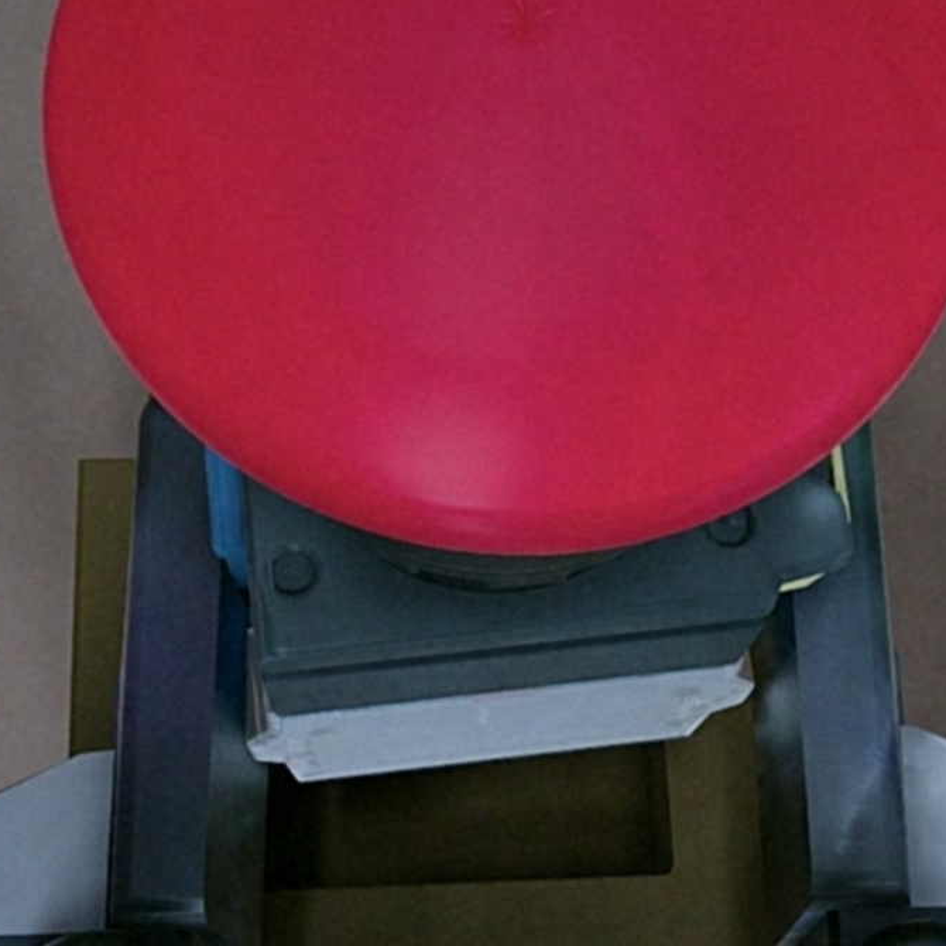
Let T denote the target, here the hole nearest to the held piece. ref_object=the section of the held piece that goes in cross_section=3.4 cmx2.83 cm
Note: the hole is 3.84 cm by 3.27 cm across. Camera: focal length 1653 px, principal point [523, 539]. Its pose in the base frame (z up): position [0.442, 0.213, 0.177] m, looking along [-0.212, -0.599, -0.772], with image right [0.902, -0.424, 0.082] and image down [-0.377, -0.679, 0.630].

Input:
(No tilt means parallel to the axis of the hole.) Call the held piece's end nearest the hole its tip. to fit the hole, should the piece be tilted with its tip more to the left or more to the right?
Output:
left
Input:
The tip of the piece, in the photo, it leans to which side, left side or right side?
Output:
right
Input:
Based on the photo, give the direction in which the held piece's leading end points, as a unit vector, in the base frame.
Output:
[-0.37, -0.76, -0.54]
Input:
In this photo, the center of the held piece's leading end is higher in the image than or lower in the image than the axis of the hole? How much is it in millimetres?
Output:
Higher, 5.8 mm
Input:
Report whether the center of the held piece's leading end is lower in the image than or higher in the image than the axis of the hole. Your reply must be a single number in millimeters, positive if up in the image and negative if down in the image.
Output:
5.8
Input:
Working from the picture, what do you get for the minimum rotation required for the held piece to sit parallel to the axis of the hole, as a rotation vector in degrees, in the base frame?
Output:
[1, 1, -2]
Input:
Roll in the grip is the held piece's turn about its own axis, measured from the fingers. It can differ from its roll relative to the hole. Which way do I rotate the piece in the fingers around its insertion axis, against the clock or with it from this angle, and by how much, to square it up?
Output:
With the clock, 6.6°
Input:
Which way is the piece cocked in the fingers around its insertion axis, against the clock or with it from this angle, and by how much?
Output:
Against the clock, 6.6°
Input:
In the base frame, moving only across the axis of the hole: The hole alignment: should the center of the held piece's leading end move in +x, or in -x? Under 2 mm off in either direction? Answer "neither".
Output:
-x
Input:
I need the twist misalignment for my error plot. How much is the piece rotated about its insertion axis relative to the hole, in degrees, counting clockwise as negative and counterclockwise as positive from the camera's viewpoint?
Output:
4.7°
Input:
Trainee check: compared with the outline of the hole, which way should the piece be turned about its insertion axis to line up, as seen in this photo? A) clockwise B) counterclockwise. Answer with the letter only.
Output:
A
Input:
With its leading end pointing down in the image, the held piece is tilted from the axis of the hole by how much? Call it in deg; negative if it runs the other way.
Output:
0.8
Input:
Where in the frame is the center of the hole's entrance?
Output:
[455, 702]
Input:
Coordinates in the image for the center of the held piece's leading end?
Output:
[474, 599]
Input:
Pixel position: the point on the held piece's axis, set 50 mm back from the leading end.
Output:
[497, 349]
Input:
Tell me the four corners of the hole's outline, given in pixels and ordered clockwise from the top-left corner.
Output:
[243, 536], [649, 528], [674, 874], [243, 891]
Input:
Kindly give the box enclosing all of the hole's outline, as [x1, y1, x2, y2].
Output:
[243, 528, 674, 891]
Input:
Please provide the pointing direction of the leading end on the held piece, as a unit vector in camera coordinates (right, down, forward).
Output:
[-0.05, 0.31, 0.95]
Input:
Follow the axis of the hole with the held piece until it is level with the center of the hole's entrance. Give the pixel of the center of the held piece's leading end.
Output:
[464, 641]
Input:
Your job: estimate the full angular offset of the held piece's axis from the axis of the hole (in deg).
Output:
2.2°
